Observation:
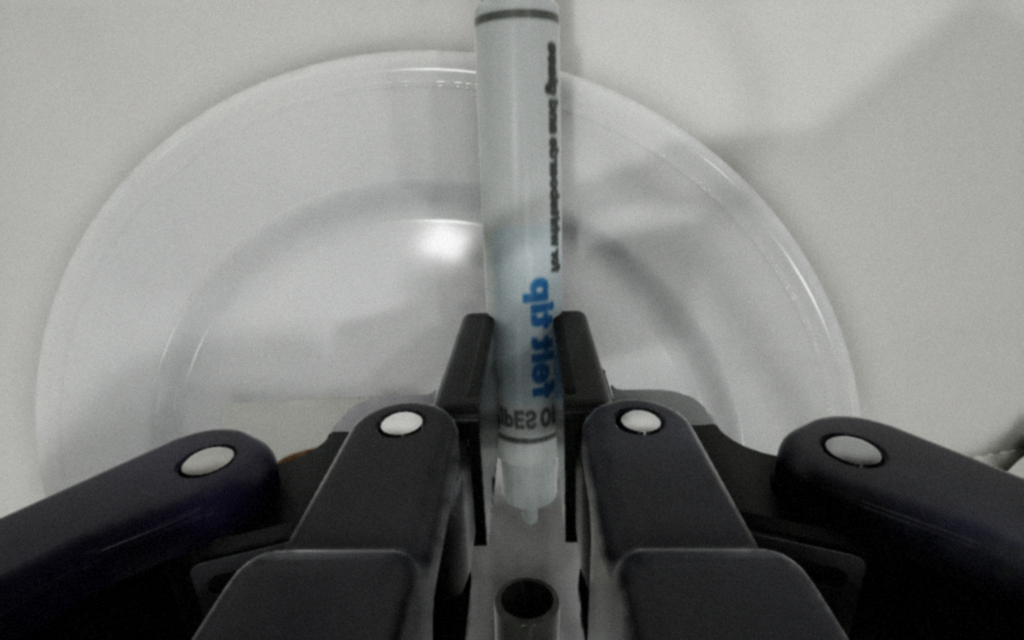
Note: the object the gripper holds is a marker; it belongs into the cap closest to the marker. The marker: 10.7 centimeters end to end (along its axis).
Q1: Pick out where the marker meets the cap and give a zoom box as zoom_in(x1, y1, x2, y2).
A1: zoom_in(350, 230, 760, 640)
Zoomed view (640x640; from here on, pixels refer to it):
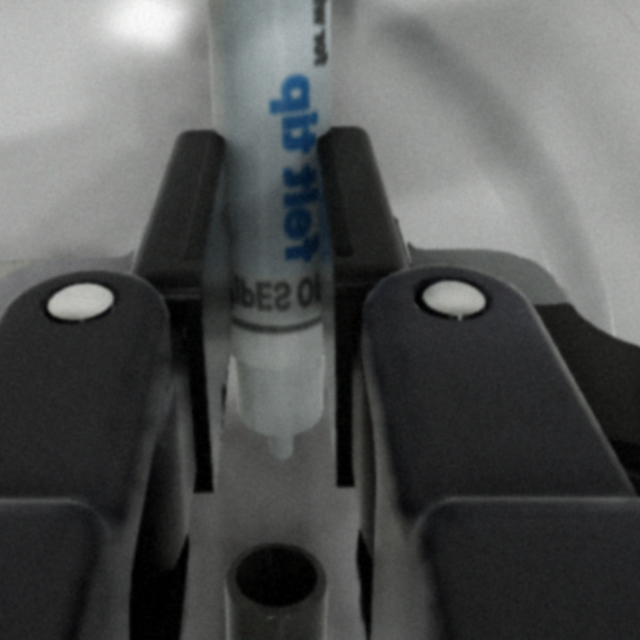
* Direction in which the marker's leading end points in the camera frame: [0.03, 0.95, 0.31]

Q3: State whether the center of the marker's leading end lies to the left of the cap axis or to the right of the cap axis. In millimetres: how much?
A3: 0.8 mm right

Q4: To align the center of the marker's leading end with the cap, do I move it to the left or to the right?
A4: Left

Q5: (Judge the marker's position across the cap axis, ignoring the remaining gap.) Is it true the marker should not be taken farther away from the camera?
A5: No

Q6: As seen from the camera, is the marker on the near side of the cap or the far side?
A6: near

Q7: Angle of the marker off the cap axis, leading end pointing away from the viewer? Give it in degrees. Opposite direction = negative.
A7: +7

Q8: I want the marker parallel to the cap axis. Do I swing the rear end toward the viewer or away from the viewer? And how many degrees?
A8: 7 deg away
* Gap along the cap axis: 21.5 mm
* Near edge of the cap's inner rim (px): (276, 607)
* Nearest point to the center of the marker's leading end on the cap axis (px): (276, 443)
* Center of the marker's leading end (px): (281, 457)
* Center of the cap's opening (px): (276, 575)
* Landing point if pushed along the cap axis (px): (281, 593)

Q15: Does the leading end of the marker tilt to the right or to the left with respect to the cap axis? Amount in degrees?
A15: 1 deg right
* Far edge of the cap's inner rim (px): (276, 547)
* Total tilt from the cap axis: 7 deg
